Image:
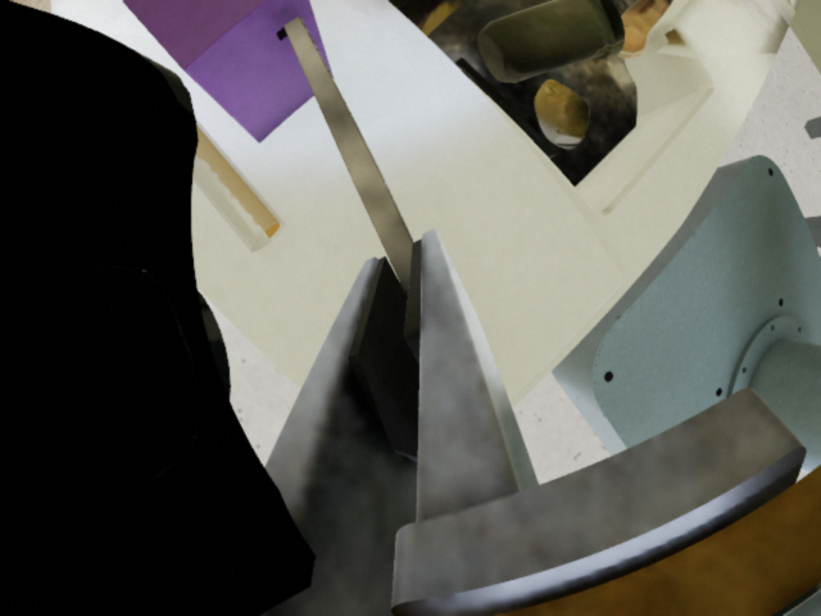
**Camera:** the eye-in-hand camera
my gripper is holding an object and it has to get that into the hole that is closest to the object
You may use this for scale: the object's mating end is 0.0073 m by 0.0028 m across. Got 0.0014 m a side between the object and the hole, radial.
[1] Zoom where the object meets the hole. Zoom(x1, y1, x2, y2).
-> zoom(230, 0, 390, 160)
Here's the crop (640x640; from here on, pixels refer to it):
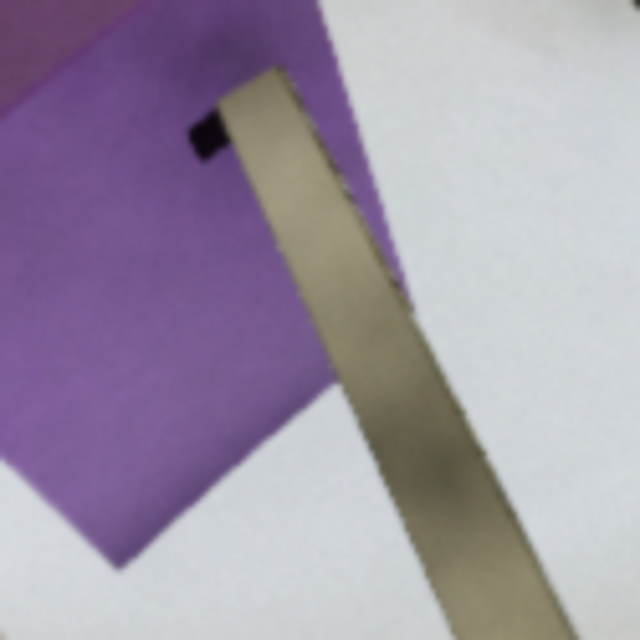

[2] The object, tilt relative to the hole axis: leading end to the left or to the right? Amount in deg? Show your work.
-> Leading end at (251, 89)
30 mm back along its center line: (385, 367)
If it were straight, that would be at (489, 299)
The difference has a component of 120.4 px to the left
At about 13.52 px/mm, that's 120.4 / 13.52 = 8.9 mm
Its back end leans asin(8.9 / 30) = 17° that way, so its leading end points to the right
Answer: 17° right

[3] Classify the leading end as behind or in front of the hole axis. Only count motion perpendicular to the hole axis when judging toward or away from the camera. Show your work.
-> Leading end at (251, 89), hole at (239, 113)
Gap along the axis ≈ 5.8 mm
Pushed straight in, it lands at (210, 55)
Its miss has a component of 61.6 px toward the viewer
Scale that way ≈ 6.75 px/mm
Offset = 61.6 / 6.75 = 9.1 mm
Answer: in front

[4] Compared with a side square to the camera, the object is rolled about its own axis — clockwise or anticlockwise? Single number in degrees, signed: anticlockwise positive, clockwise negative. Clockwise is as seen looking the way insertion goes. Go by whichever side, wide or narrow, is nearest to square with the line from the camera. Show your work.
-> Across its leading end, its midline runs from (218, 108) to (284, 70)
Square to the camera, that would run from (216, 105) to (285, 73)
So it's rolled about 9° anticlockwise
Answer: 9

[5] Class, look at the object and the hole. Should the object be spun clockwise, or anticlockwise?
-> clockwise

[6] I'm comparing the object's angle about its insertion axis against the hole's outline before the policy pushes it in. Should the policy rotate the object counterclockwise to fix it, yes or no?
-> No.

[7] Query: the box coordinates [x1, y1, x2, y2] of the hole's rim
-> [185, 62, 290, 164]

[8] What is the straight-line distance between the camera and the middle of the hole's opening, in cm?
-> 15.0 cm
